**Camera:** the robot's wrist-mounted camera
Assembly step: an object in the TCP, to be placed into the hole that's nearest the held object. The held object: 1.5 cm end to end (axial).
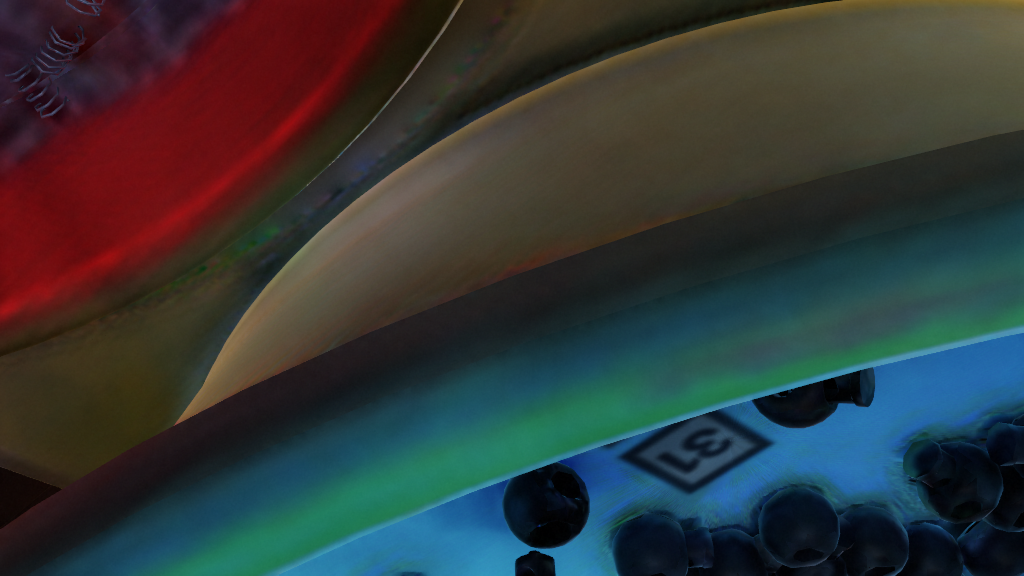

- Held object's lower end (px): (534, 553)
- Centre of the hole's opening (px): (551, 533)
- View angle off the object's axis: 63°
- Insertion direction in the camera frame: [-0.14, -0.72, 0.68]
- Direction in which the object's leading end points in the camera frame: [-0.04, -0.76, 0.64]
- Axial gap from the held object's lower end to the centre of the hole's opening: 1.0 mm
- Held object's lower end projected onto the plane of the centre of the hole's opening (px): (533, 548)
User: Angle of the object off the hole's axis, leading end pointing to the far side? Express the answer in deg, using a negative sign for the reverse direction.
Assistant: -3
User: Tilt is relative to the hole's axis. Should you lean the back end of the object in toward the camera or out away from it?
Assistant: toward
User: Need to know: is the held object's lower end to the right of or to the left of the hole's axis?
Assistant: Left
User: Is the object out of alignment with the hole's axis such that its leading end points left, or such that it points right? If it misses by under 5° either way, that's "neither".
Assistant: Right
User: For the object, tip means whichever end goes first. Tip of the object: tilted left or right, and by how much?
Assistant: Right by 6°
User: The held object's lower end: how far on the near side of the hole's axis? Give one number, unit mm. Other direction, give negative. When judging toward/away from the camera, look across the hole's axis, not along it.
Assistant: -4.6
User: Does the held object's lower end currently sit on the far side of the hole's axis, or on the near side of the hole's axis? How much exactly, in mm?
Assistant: Far side, 4.6 mm
